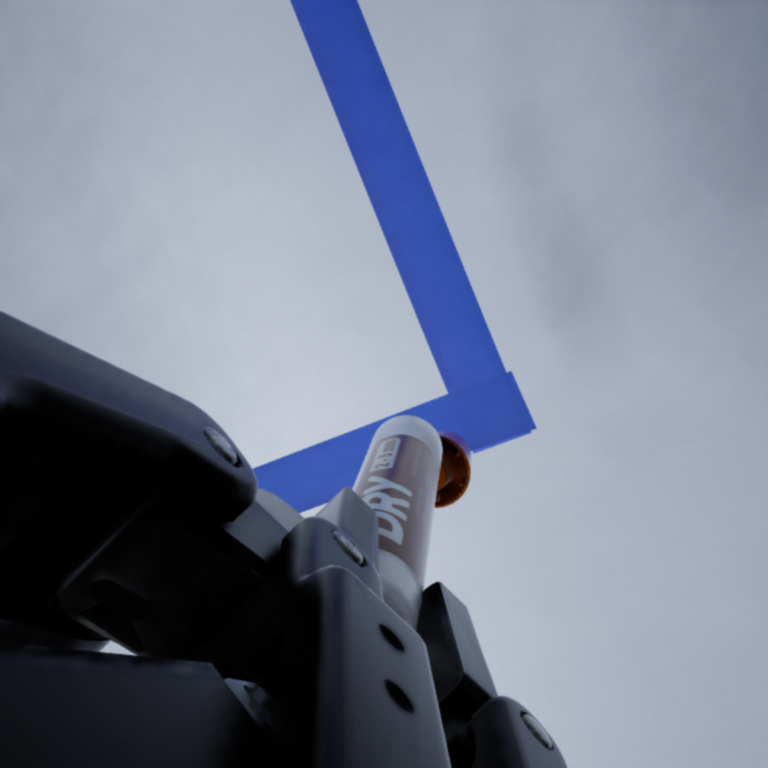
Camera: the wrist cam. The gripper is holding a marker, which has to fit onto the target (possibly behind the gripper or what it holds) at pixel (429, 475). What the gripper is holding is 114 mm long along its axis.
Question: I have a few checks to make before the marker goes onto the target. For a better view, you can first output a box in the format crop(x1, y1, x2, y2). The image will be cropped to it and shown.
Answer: crop(340, 350, 510, 520)
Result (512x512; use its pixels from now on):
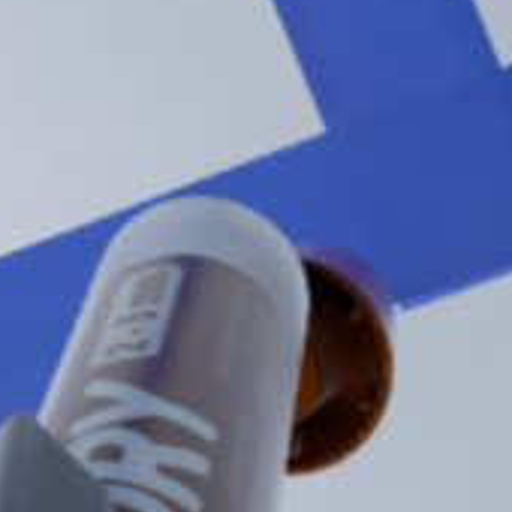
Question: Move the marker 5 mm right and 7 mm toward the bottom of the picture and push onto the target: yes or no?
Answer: No. Tilt the marker's back end 6 degrees left and 7 degrees toward the top of the picture, pivoting on its leading end. Then make that move, and guide it straight on.
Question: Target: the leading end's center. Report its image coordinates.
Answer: (201, 298)
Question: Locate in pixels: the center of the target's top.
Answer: (271, 378)
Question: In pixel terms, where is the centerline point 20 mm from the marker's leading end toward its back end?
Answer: (180, 375)
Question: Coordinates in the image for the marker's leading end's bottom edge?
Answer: (202, 400)
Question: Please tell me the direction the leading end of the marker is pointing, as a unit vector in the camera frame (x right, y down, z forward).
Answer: [0.10, -0.22, 0.97]
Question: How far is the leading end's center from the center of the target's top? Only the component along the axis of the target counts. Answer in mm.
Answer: Hard to tell from nearly end-on: roughly 0 to 14 mm. A look from the side would help.
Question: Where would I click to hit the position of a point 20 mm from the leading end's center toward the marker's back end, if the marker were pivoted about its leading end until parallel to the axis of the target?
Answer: (153, 342)
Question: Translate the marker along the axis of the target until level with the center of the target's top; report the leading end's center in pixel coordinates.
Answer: (207, 293)
